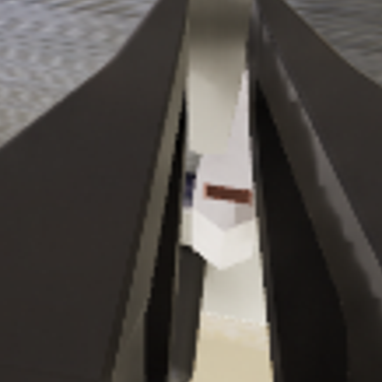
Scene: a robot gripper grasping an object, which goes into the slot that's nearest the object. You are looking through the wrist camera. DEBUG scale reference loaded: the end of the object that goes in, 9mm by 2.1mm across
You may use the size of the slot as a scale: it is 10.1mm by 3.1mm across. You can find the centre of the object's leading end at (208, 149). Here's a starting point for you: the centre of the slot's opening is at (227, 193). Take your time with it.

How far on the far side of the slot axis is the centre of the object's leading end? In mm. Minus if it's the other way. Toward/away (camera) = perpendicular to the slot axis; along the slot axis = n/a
3
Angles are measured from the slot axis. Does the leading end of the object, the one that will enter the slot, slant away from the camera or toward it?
away
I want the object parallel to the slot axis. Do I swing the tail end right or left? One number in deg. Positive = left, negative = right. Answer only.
1
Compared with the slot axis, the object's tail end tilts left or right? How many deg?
1° right
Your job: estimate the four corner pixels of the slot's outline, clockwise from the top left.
(206, 184), (248, 190), (247, 203), (205, 197)
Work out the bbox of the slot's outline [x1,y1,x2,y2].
[205, 184, 248, 203]
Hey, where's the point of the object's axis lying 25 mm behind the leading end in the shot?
(211, 102)
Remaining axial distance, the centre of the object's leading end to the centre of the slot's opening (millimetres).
16 mm
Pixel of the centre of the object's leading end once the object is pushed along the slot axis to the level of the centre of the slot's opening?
(207, 180)
